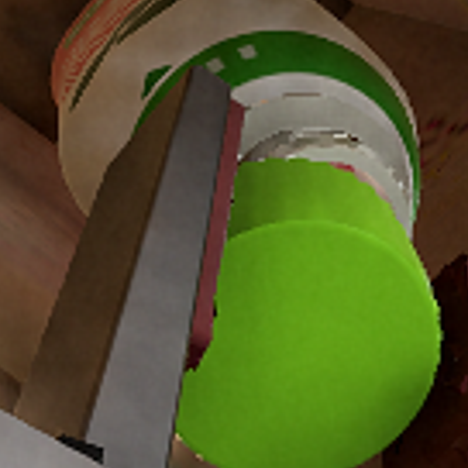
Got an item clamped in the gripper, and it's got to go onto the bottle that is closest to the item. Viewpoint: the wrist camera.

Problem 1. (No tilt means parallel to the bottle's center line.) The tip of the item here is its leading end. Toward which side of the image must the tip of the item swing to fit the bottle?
Left
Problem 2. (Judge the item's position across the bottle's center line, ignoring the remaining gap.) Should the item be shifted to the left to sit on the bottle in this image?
No
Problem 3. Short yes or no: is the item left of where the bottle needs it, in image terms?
Yes
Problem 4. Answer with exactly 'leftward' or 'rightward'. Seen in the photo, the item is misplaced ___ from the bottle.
leftward
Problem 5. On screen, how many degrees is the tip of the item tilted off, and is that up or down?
7.8°, up
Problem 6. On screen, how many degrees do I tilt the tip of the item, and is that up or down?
7.8°, down
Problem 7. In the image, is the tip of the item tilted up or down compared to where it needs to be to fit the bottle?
up
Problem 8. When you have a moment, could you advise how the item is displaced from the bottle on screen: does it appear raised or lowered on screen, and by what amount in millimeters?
Raised, 1.2 mm
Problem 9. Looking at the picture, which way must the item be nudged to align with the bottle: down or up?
Down
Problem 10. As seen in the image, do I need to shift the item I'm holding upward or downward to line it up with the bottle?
downward
